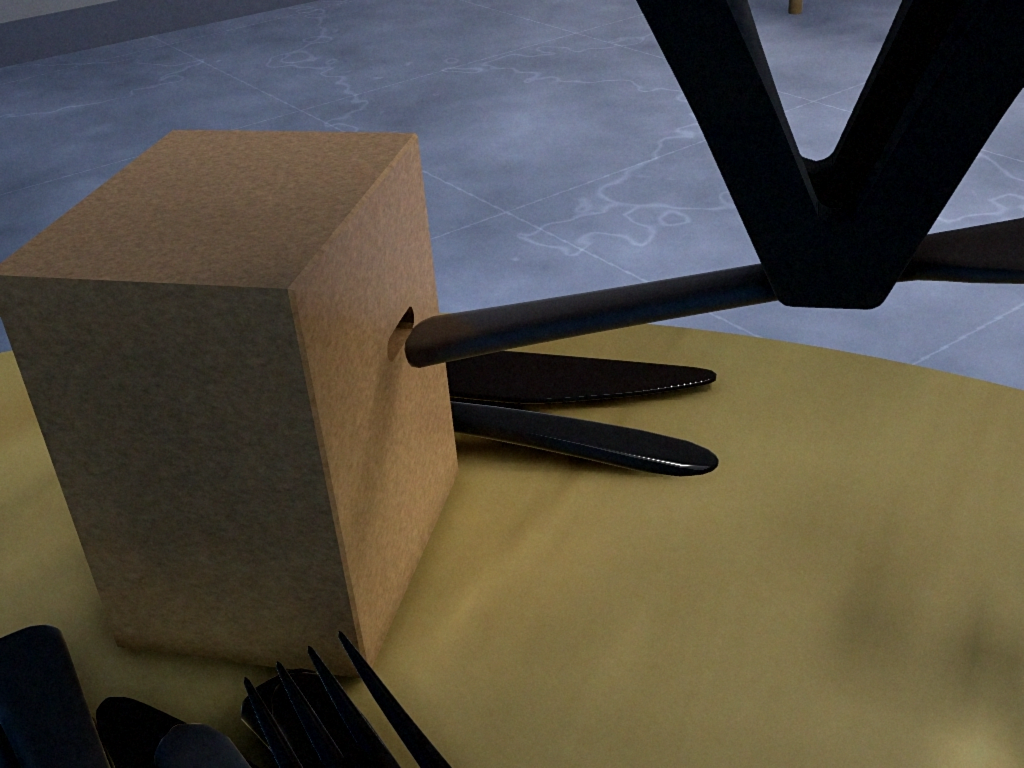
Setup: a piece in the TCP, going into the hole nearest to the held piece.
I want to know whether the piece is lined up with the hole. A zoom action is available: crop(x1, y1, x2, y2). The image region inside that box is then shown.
crop(200, 150, 670, 620)
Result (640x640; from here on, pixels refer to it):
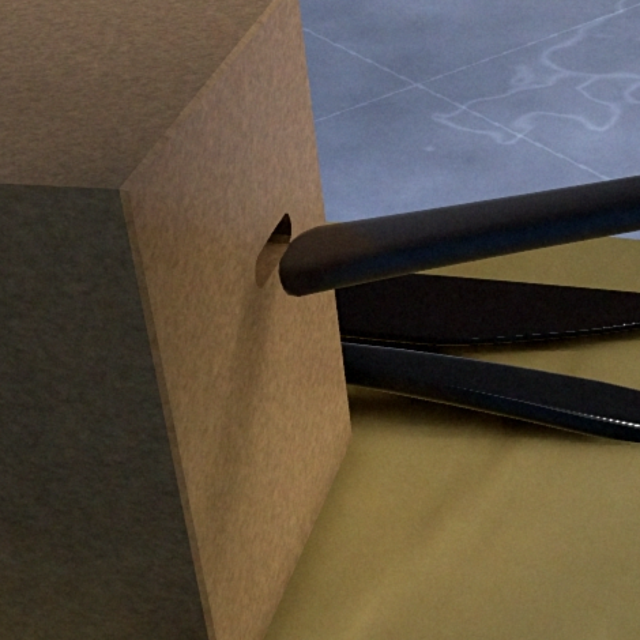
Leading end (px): (290, 263)
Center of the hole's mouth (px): (273, 250)
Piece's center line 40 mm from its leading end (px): (602, 210)
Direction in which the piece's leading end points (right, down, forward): [-0.93, 0.14, 0.35]
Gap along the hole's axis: 3.9 mm
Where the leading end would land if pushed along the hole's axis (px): (260, 262)
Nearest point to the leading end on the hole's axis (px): (303, 251)
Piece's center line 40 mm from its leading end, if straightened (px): (613, 282)
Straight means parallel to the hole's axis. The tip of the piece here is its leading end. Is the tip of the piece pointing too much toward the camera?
No
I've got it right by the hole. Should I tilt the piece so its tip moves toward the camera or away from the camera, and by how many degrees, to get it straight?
Tip toward the camera, 7°
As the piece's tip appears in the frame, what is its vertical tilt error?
Tip tilted down
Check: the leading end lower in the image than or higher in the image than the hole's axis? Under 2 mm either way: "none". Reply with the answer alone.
none
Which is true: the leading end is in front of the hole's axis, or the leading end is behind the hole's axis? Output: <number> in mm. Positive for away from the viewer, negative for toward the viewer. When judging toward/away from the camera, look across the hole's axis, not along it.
-4.8
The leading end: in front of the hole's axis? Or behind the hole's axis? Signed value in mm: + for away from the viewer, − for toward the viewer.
-4.8
